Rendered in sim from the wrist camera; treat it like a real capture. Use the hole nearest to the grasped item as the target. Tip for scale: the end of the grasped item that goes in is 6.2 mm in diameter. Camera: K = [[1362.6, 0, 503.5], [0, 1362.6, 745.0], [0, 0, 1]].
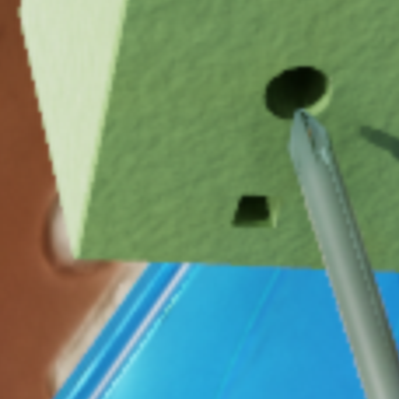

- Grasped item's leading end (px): x=299, y=111
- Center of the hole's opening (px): x=298, y=94
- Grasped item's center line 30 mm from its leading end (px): x=358, y=297
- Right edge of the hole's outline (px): x=332, y=84
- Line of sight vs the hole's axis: 48°
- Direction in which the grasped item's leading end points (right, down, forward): [-0.30, -0.94, 0.18]
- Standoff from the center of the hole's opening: 2.7 mm
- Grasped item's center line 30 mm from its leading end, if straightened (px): x=350, y=287
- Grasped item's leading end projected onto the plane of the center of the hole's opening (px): x=295, y=95
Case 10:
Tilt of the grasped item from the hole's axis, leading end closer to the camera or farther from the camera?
Closer
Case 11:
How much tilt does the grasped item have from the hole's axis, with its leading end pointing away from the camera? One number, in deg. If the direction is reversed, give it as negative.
-6
